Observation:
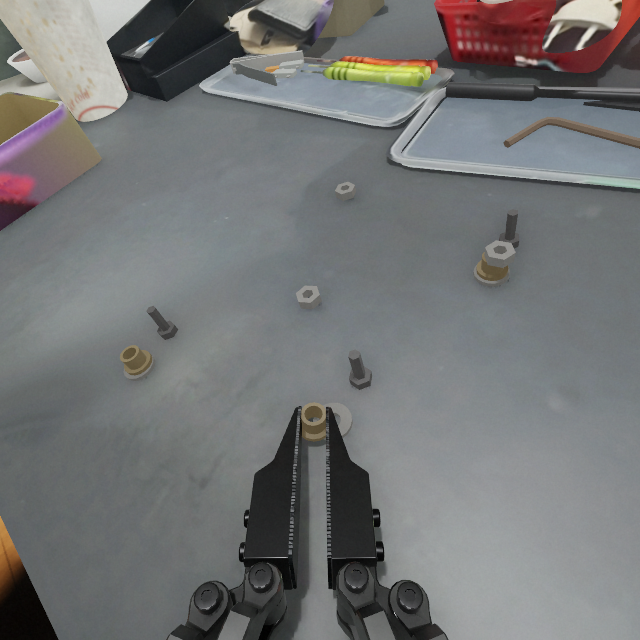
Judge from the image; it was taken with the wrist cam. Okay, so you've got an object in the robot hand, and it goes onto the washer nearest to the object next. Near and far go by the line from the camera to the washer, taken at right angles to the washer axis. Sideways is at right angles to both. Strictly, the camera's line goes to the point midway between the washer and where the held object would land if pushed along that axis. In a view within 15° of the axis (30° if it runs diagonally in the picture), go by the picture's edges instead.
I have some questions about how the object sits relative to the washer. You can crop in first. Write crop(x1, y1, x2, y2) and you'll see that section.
crop(230, 370, 370, 510)
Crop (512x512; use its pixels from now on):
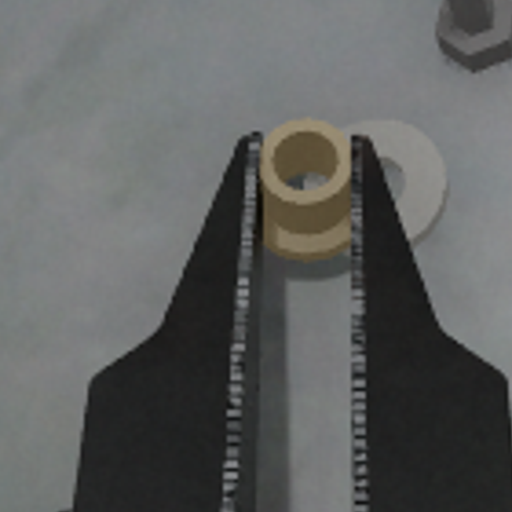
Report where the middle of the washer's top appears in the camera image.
(373, 184)
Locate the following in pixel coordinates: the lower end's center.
(308, 201)
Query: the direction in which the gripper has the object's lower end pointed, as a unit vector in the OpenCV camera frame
[0.03, 0.66, 0.75]
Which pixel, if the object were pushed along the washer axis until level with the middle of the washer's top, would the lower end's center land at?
(313, 209)
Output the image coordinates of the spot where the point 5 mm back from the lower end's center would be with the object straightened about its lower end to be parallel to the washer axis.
(297, 180)
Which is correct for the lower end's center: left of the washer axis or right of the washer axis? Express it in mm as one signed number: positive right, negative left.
-7.1
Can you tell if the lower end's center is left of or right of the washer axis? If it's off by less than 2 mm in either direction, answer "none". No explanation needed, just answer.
left
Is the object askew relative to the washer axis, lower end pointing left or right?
left
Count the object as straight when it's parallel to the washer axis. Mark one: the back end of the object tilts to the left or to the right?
right
